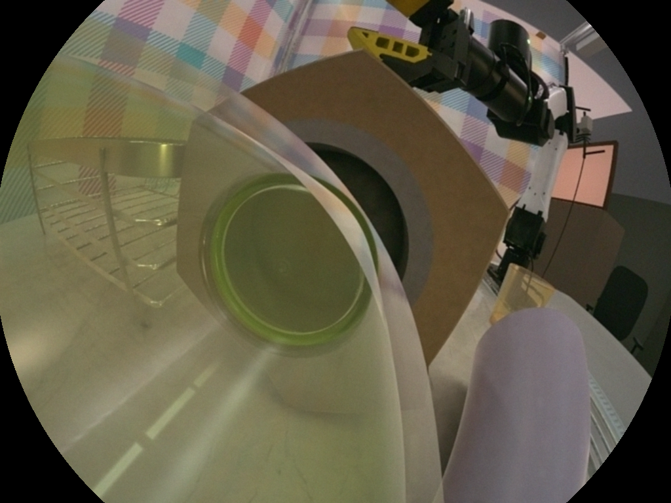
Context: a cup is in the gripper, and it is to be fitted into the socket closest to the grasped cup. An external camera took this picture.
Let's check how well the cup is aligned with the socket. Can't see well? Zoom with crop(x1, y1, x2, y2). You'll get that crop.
crop(100, 10, 500, 410)
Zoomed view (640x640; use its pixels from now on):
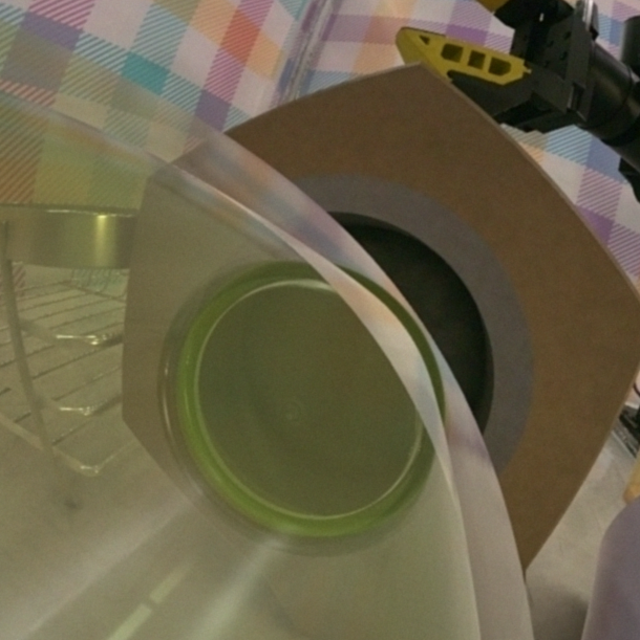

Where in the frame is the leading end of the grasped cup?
x=298, y=406

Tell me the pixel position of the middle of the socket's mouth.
x=323, y=381

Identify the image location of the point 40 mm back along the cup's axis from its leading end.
x=165, y=502

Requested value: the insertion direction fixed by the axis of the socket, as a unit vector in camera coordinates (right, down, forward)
[0.21, -0.29, 0.93]

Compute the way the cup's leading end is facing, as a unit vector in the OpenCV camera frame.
[0.21, -0.23, 0.95]

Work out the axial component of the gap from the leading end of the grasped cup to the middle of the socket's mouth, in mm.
1.8 mm

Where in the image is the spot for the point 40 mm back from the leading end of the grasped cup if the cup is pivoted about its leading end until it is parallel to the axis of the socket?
x=170, y=520

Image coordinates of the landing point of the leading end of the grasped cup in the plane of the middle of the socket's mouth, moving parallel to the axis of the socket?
x=302, y=403

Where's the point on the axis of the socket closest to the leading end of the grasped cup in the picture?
x=320, y=384

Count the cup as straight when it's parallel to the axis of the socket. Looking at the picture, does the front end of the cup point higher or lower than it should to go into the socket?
lower

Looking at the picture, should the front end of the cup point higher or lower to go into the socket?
higher

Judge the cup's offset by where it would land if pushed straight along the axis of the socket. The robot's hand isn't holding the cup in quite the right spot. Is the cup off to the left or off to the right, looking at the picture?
It's off to the left.

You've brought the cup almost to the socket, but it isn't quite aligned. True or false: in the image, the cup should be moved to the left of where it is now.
False

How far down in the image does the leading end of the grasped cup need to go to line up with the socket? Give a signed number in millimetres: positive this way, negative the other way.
-5.1

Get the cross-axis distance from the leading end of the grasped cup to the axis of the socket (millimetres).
7.0 mm
